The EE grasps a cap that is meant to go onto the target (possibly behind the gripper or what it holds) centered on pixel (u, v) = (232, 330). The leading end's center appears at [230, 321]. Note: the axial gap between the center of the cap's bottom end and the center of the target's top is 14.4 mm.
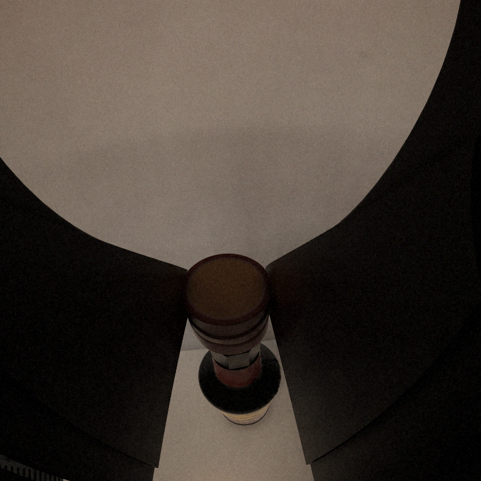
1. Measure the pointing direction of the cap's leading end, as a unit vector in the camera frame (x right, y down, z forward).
[0.04, 0.76, 0.65]

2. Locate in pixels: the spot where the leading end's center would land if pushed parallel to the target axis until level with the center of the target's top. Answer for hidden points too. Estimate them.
[232, 335]

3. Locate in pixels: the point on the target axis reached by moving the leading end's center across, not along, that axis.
[230, 316]

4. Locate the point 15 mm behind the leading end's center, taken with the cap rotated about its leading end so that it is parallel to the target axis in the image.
[227, 302]

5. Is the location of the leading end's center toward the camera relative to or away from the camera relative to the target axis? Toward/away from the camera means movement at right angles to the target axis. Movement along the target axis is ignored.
toward

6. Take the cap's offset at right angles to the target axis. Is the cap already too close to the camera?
Yes

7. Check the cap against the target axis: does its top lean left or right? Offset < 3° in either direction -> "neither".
neither

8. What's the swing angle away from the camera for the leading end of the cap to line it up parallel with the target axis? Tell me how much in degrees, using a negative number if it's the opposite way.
+3

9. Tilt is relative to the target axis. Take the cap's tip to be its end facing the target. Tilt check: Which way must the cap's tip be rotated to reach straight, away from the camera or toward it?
The tip must be rotated 3° away from the camera.
